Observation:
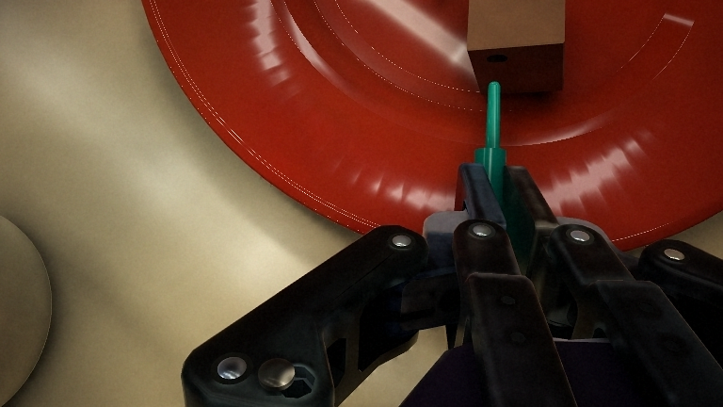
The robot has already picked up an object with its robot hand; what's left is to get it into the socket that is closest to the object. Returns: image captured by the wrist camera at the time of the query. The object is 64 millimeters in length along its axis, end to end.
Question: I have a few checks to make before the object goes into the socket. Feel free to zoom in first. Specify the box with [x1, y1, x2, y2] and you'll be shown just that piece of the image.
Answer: [400, 30, 560, 190]
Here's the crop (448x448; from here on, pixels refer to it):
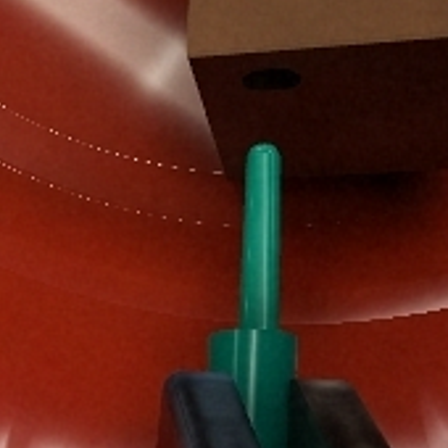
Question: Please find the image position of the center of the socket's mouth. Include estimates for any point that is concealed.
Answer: [271, 79]
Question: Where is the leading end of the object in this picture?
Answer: [263, 145]
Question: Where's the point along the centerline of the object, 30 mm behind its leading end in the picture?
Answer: [256, 410]
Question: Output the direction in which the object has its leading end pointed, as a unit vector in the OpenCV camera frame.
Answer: [0.05, -0.99, 0.11]
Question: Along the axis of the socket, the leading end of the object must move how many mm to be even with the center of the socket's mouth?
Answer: 9 mm
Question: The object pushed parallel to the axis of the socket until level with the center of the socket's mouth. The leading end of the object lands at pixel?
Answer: [267, 70]
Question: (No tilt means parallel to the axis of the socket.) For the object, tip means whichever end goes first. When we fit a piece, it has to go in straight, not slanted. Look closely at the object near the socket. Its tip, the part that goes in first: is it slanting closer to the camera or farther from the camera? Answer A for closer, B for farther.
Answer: A
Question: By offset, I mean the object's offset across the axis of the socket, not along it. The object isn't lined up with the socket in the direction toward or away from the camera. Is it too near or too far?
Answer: Too near
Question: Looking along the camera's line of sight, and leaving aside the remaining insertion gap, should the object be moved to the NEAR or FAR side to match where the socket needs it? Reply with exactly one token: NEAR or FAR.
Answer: FAR
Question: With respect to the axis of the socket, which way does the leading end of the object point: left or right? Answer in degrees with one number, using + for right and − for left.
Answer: -1
